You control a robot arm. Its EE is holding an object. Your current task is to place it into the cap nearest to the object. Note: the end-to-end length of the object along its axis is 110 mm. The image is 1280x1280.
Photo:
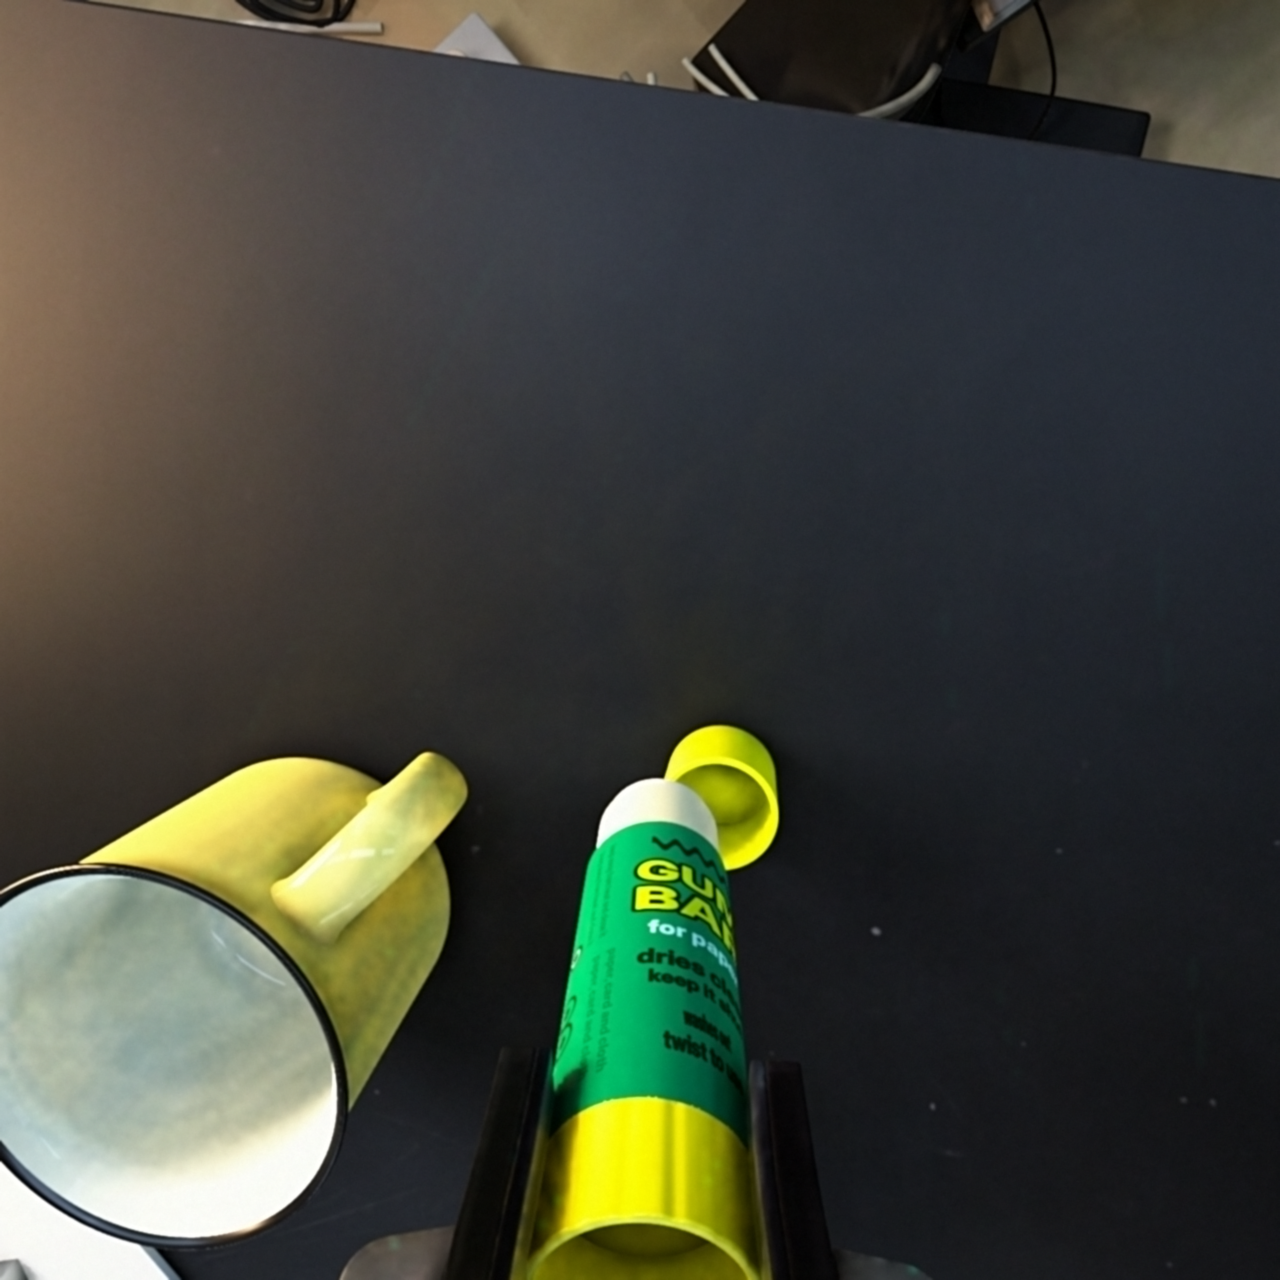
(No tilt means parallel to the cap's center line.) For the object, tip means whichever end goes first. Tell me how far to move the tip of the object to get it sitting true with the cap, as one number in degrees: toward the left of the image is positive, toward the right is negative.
-6°
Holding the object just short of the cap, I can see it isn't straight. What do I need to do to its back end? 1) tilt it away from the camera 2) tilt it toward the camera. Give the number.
2
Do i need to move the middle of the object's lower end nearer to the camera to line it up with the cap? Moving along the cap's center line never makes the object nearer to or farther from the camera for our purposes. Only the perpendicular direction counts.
no
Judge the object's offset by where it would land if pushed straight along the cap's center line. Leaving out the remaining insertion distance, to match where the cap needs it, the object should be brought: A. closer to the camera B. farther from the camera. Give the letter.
B
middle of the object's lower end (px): (658, 824)
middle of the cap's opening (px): (717, 814)
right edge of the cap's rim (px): (771, 826)
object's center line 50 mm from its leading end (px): (653, 966)
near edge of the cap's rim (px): (727, 764)
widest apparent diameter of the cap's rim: 109 px
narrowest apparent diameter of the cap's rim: 99 px
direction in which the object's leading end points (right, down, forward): [0.04, -0.32, 0.95]
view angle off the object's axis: 30°
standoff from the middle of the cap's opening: 18.4 mm
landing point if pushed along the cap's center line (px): (666, 795)
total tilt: 8°
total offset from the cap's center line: 13.7 mm
